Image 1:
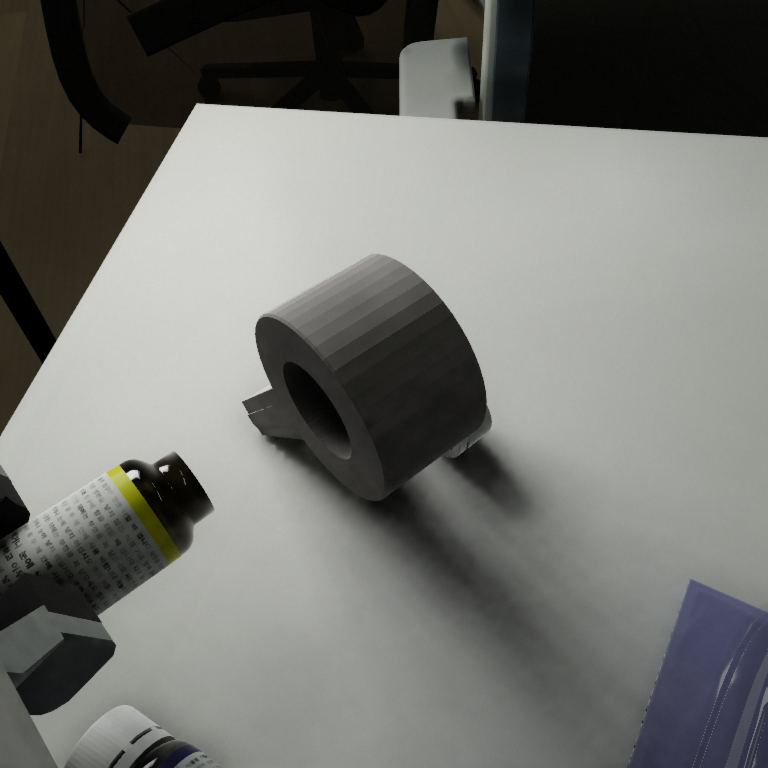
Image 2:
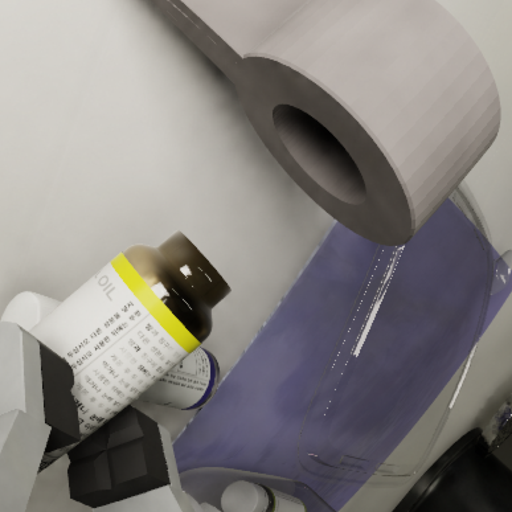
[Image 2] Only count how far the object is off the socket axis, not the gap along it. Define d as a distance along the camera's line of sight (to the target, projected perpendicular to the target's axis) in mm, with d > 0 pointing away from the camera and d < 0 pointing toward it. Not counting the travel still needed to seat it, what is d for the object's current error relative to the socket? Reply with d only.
-2

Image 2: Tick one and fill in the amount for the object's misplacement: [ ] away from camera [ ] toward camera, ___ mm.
Toward camera, 2 mm
